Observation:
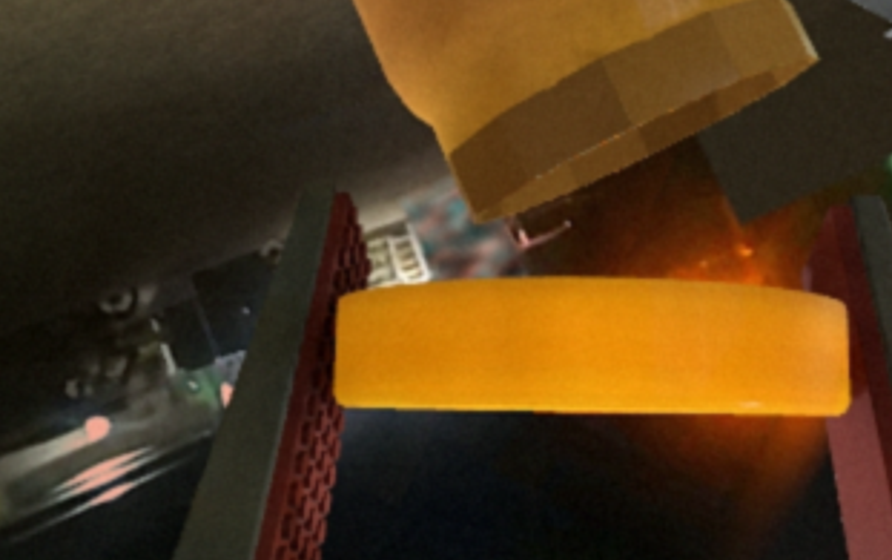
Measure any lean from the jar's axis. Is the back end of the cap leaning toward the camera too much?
Yes
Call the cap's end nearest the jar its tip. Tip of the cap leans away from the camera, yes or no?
Yes
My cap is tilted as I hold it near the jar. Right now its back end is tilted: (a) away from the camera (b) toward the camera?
b
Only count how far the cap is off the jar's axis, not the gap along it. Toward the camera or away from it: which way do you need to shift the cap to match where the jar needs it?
Away
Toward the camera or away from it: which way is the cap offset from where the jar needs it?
Toward
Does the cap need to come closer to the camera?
No.
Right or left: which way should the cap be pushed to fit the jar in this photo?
It should be pushed to the right.
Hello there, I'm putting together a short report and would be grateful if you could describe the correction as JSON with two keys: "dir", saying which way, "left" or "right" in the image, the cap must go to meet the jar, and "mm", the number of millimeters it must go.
{"dir": "right", "mm": 19.7}
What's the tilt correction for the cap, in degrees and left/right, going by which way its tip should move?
24° left
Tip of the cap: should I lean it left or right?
Left.
